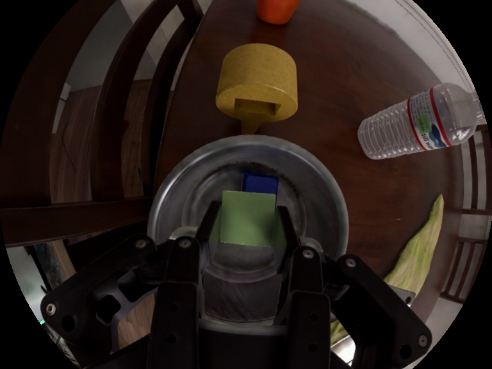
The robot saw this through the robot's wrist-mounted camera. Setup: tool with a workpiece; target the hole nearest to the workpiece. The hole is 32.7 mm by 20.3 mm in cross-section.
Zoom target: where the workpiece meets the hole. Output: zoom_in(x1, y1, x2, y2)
zoom_in(150, 30, 370, 250)
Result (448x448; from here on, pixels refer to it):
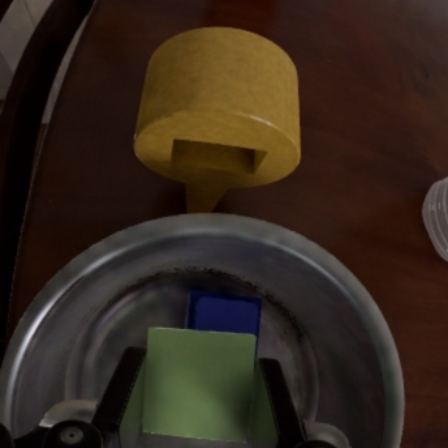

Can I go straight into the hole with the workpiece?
No. Turn the workpiece 11 degrees clockwise, as seen from its rear end. Shift the workpiece 0.7 mm left and 4.9 mm away from the camera. Then slide it straight in.

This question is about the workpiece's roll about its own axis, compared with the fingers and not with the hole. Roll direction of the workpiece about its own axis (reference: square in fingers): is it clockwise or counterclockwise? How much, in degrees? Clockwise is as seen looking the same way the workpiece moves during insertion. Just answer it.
6 degrees counterclockwise

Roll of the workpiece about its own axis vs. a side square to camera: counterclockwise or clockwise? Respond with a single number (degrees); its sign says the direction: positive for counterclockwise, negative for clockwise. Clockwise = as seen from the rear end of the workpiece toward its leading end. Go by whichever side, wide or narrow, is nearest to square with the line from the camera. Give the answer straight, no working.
5
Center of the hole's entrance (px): [216, 157]
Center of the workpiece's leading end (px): [204, 331]
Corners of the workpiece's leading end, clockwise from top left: [147, 327], [161, 327], [252, 334], [256, 335]
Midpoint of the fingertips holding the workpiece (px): [200, 376]
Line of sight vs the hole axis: 63 degrees
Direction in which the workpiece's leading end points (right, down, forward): [0.07, -1.00, 0.03]
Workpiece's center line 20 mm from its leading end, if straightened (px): [198, 393]
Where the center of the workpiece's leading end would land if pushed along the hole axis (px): [218, 151]
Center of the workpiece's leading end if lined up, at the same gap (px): [202, 330]
